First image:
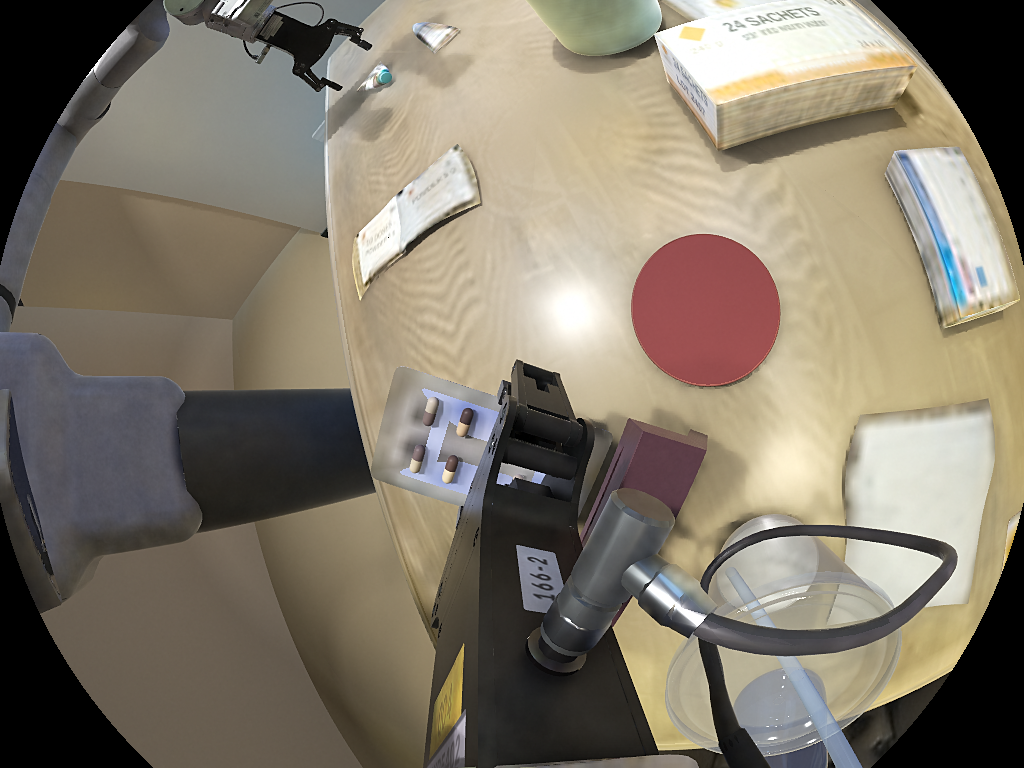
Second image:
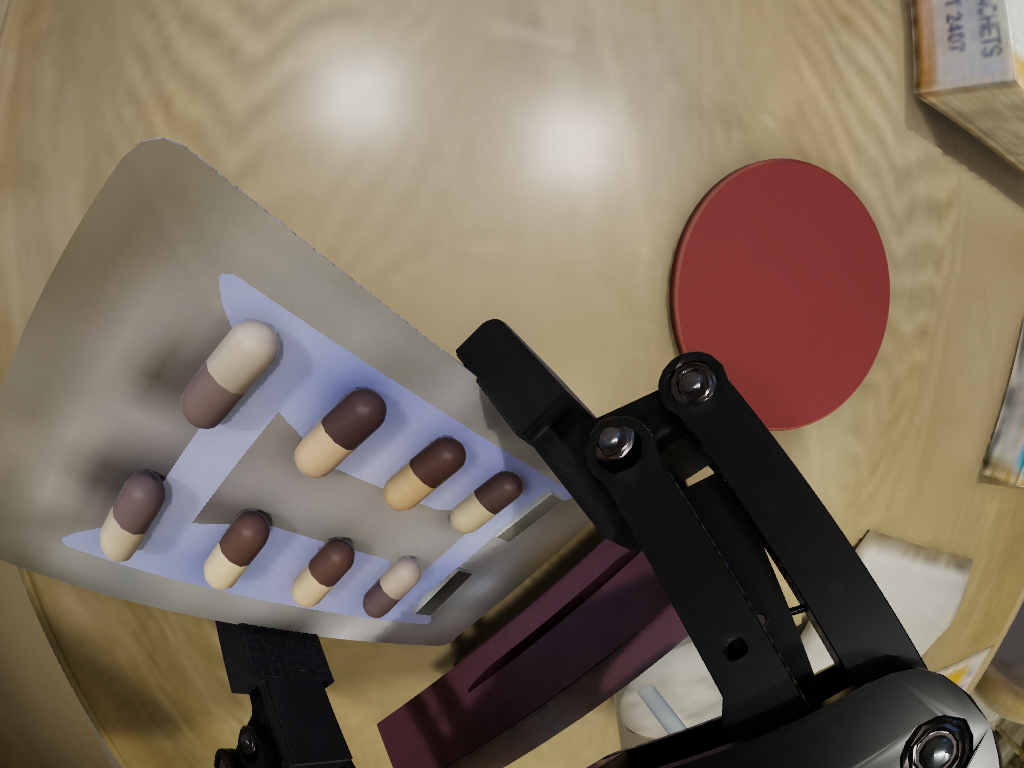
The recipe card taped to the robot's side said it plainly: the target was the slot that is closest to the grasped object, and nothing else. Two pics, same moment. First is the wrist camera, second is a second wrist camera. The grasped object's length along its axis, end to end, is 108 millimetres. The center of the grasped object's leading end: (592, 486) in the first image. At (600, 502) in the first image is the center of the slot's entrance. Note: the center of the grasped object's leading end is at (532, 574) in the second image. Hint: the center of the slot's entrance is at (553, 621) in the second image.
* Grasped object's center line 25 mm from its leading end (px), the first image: (547, 474)
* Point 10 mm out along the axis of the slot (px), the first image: (580, 497)
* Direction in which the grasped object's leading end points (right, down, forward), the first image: [0.94, 0.31, 0.12]
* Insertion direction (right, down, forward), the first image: [0.96, 0.30, 0.00]
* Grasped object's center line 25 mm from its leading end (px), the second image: (471, 559)
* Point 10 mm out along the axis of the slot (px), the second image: (529, 616)
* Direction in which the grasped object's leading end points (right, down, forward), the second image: [0.51, 0.42, 0.75]
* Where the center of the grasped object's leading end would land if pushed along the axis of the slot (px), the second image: (538, 576)
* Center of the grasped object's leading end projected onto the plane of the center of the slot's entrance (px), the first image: (597, 487)

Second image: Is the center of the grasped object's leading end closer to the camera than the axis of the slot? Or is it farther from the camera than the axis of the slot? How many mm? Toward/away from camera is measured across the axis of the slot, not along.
7 mm farther

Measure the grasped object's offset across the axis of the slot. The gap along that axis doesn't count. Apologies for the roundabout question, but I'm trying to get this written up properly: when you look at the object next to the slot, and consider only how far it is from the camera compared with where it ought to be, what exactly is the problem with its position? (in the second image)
It's too far from the camera

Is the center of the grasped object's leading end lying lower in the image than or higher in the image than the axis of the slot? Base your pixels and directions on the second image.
Higher

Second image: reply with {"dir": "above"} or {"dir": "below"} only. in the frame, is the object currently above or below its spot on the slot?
{"dir": "above"}

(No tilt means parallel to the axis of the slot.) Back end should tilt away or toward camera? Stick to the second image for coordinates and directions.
away

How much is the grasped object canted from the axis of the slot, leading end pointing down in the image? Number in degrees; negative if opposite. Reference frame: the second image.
-3

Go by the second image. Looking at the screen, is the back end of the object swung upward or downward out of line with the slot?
downward

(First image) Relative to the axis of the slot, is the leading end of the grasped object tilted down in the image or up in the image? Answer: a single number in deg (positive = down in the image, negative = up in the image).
-1
